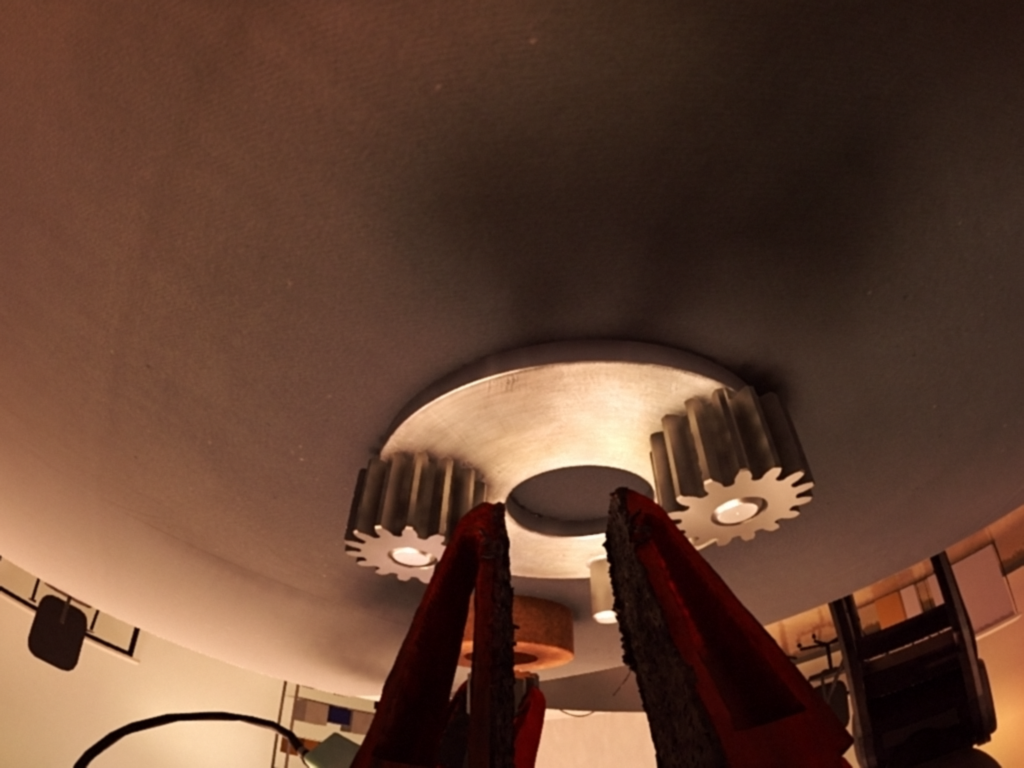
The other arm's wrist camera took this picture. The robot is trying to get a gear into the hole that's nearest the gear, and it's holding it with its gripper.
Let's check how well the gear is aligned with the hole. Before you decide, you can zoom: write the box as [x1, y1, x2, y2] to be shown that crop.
[400, 600, 550, 750]
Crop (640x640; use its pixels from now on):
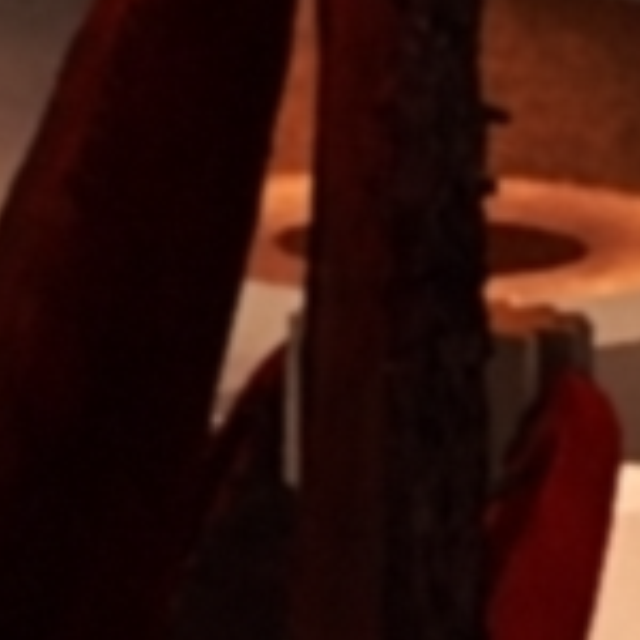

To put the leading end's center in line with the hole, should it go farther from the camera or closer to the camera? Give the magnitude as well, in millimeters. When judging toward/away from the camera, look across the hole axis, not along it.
Can't tell exactly from this view: probably between 9 mm closer and 4 mm farther. A closer look or another angle would help.

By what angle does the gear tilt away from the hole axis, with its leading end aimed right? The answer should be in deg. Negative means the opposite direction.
-1

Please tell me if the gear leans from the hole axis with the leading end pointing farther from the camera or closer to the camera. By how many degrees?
Closer, 18°

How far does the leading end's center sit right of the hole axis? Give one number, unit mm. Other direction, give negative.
+2

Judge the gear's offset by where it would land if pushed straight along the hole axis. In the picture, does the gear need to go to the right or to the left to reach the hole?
It needs to go to the left.

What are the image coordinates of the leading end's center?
[441, 316]

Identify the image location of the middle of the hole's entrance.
[430, 249]

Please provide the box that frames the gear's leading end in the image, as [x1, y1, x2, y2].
[288, 296, 593, 338]

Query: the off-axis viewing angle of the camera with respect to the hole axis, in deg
78°

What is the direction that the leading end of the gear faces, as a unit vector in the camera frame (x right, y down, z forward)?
[0.02, -0.91, 0.42]

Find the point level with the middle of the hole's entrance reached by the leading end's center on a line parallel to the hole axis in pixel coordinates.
[443, 251]
